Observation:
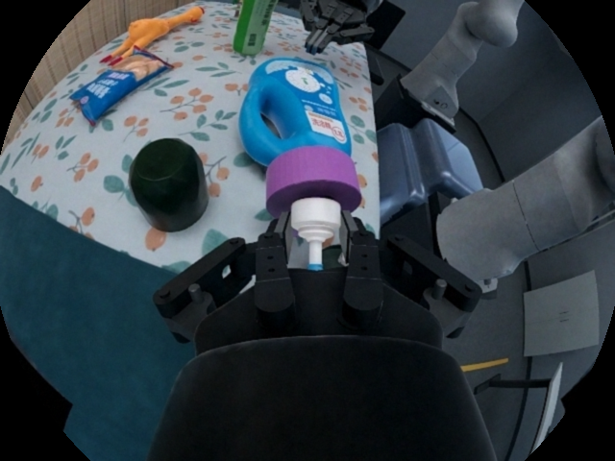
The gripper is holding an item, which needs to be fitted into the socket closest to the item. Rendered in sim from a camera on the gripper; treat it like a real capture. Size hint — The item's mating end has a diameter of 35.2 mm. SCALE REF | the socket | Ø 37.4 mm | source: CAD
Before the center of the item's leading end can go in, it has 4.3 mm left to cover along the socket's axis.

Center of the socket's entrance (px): (314, 206)
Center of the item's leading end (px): (316, 206)
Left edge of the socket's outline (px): (290, 209)
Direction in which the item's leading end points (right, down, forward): [0.02, -0.97, 0.23]
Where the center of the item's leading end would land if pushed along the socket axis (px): (315, 201)
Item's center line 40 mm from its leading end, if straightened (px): (321, 260)
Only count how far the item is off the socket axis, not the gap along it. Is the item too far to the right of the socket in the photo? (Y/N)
Y
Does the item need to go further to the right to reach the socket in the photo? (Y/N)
N
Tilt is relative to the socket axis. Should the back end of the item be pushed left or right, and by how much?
Right, 6°
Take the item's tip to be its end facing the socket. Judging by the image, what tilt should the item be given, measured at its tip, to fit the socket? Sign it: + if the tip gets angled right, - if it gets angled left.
-6°
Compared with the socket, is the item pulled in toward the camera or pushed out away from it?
Pulled in
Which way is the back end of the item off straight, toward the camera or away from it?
Away from the camera, by 6°.
